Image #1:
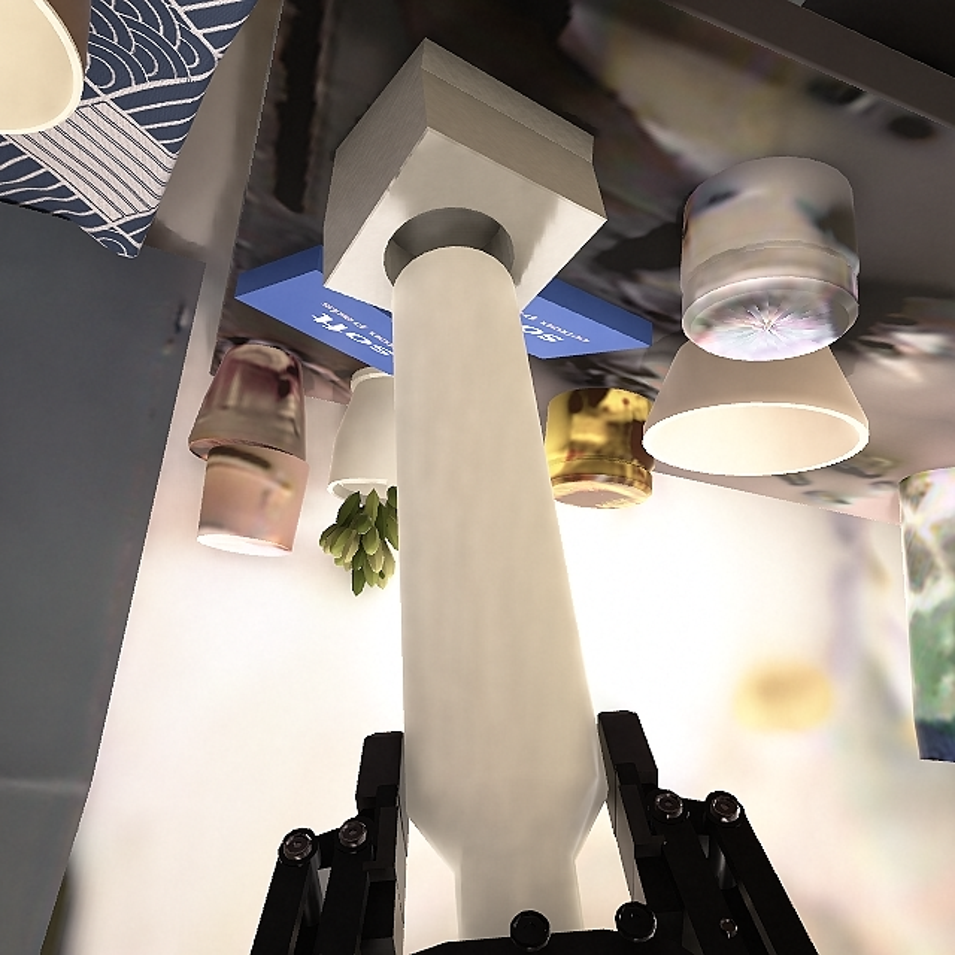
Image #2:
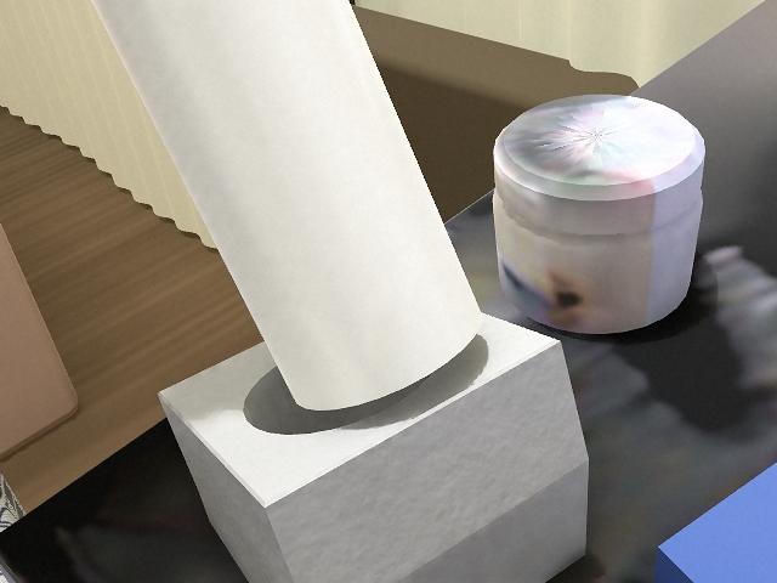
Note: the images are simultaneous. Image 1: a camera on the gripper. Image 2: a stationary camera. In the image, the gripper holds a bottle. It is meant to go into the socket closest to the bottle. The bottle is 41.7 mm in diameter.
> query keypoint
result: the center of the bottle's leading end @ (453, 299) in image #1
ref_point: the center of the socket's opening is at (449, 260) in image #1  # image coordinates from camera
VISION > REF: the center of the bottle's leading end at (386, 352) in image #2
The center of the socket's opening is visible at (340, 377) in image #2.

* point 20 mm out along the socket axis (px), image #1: (454, 305)
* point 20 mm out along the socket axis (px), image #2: (311, 293)
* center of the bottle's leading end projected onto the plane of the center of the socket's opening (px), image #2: (393, 374)
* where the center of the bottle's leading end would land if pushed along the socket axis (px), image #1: (452, 288)
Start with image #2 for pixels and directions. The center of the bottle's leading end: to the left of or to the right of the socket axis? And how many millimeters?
right, 10.7 mm
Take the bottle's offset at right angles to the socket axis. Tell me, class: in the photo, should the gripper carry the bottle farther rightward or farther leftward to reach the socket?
It should carry it farther leftward.
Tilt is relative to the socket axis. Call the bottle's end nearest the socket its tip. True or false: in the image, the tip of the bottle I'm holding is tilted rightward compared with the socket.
True
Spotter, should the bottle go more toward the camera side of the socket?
No
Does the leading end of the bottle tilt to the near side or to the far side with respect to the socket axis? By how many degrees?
near side, 4 degrees
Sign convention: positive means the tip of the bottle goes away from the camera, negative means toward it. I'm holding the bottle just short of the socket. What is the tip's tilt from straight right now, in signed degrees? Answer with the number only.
-4
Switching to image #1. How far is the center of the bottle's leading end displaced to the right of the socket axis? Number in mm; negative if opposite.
0.0
